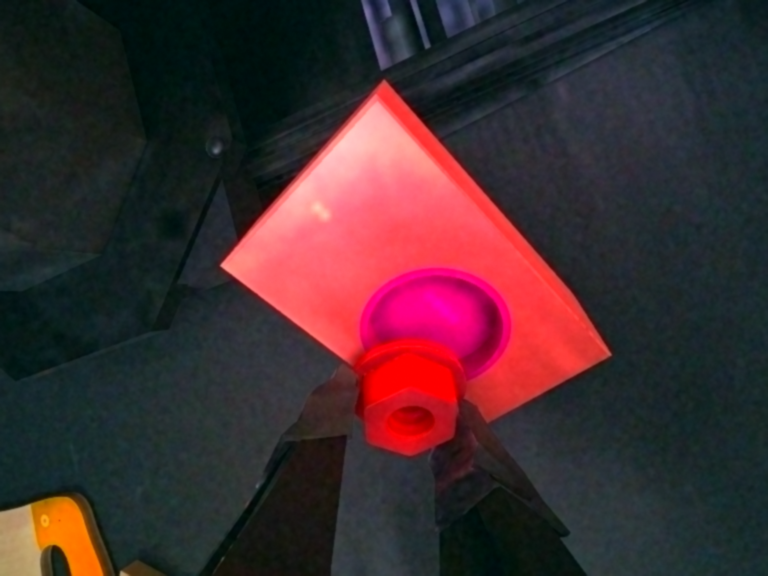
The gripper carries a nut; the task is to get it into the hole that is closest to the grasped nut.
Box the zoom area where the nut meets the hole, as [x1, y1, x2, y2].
[280, 190, 640, 550]
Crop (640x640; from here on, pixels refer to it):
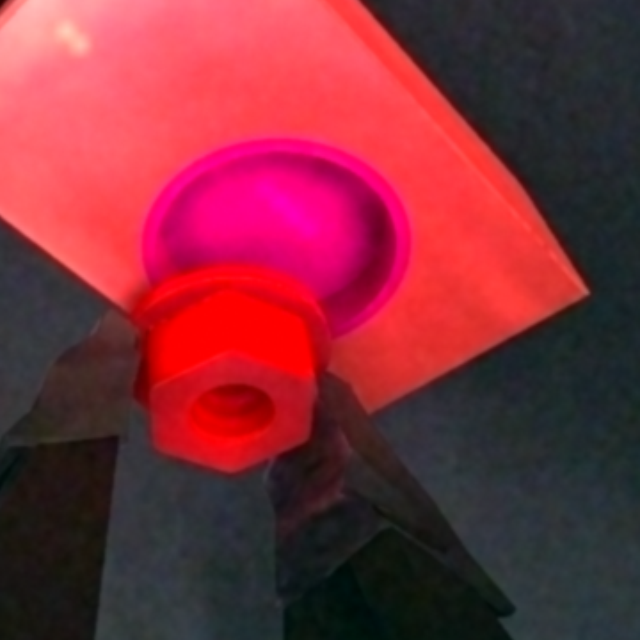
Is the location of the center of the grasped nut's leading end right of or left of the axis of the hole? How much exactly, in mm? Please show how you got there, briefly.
Leading end at (223, 347), hole at (274, 254)
Gap along the axis ≈ 6.1 mm
Pushed straight in, it lands at (224, 321)
Its miss has a component of 52.6 px left
Scale that way ≈ 6.08 px/mm
Offset = 52.6 / 6.08 = 8.7 mm
=> 8.7 mm left
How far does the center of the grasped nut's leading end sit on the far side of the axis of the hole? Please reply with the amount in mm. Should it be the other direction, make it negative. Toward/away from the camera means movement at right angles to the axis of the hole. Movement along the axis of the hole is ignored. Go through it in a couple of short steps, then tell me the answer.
Leading end at (223, 347), hole at (274, 254)
Gap along the axis ≈ 6.1 mm
Pushed straight in, it lands at (224, 321)
Its miss has a component of 65.2 px farther from the camera
Scale that way ≈ 4.63 px/mm
Offset = 65.2 / 4.63 = 14.1 mm
=> 14.1
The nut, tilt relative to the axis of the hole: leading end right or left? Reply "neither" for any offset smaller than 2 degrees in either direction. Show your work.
Leading end at (223, 347)
10 mm back along its center line: (230, 395)
If it were straight, that would be at (223, 396)
The difference has a component of 6.7 px right
At about 6.6 px/mm, that's 6.7 / 6.6 = 1.0 mm
Its rear end leans asin(1.0 / 10) = 6° that way, so its leading end points left
=> Left
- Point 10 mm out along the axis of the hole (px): (278, 297)
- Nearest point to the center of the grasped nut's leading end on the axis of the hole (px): (276, 280)
